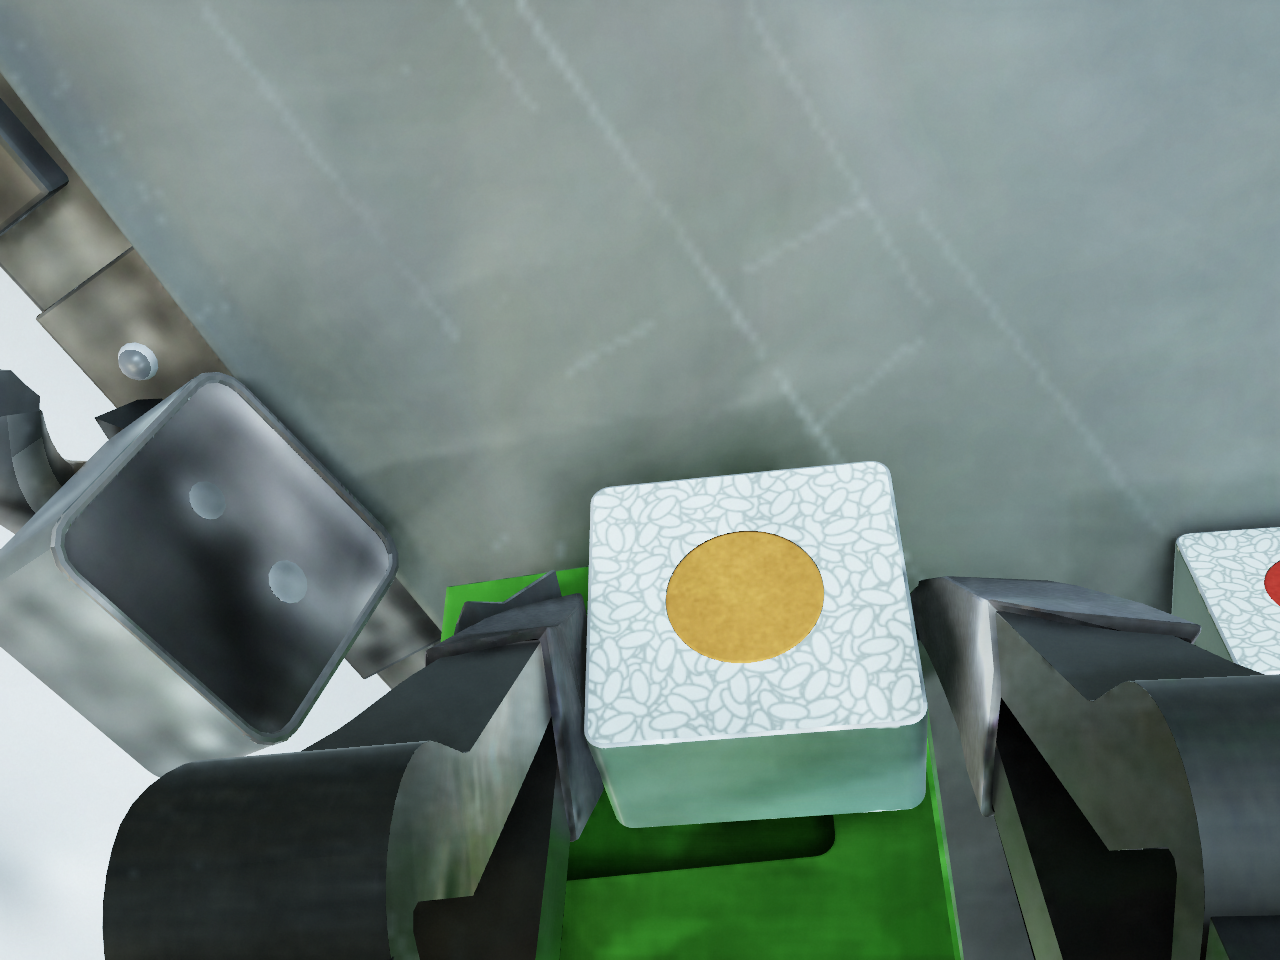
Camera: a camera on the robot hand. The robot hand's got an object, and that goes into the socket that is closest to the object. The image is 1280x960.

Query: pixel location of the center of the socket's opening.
(677, 731)
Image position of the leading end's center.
(760, 686)
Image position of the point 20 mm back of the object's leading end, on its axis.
(746, 599)
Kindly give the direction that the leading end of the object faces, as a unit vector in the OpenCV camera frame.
[0.15, 0.63, 0.76]
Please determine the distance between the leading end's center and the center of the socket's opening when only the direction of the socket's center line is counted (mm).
4 mm
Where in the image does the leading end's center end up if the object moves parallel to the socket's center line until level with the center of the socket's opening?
(765, 702)
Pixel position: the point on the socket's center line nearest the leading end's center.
(670, 715)
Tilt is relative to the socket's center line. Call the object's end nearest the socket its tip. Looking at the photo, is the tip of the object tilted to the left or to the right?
To the left.
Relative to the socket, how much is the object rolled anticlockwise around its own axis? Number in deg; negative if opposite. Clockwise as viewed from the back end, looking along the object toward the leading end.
0
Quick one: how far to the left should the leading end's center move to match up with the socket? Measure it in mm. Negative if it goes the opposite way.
12
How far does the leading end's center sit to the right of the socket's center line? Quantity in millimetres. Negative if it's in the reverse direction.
12
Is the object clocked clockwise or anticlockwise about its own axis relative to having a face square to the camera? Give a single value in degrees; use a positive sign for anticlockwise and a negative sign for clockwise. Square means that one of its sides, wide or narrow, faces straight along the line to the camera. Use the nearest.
-5
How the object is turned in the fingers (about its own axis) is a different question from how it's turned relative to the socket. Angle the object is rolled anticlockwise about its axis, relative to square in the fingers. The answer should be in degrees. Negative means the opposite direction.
0
